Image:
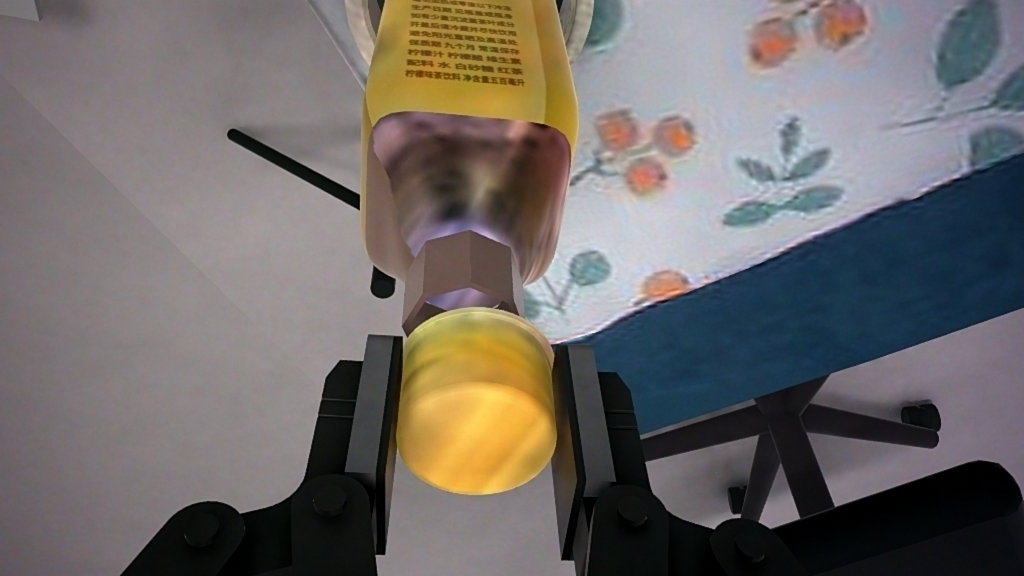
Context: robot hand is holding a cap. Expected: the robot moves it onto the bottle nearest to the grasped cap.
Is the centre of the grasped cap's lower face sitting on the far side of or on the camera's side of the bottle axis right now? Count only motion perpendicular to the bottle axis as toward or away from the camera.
far side
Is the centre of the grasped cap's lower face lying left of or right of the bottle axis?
right
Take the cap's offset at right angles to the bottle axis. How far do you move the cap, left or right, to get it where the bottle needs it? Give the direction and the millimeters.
2.7 mm left
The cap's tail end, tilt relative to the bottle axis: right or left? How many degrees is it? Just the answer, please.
0.3° left
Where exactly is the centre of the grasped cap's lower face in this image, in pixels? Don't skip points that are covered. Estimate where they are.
(477, 366)
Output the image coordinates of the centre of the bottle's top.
(464, 330)
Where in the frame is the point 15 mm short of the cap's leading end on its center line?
(477, 419)
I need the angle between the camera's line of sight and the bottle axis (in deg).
41.9
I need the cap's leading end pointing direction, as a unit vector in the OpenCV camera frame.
[-0.03, -0.62, 0.79]
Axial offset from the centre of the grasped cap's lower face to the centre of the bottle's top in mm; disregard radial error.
9.2 mm
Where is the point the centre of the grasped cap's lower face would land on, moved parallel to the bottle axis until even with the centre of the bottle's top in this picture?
(476, 336)
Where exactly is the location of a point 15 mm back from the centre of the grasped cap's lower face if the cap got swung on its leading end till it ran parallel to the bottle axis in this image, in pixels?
(477, 420)
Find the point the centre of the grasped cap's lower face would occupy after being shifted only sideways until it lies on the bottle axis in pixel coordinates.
(464, 359)
